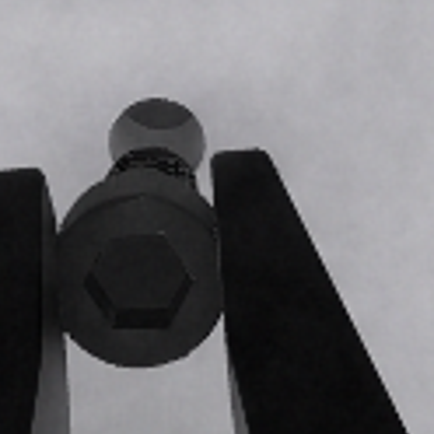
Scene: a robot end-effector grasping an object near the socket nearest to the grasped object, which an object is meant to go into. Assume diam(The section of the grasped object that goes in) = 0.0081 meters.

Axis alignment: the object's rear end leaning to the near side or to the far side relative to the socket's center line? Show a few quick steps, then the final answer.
If it were straight, the object would be seen about 25° from end-on
It's seen about 13° from end-on
Its rear end leans 25 - 13 = 12° to the near side, so its leading end points to the far side
Answer: near side
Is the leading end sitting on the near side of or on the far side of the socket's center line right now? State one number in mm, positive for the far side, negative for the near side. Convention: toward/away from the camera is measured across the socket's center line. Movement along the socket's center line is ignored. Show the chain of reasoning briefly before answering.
Leading end at (151, 192), socket at (156, 143)
Gap along the axis ≈ 15.7 mm
Pushed straight in, it lands at (156, 121)
Its miss has a component of 21.6 px to the near side
Scale that way ≈ 9.73 px/mm
Offset = 21.6 / 9.73 = 2.2 mm
Answer: -2.2
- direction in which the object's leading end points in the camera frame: [0.01, -0.09, 1.00]
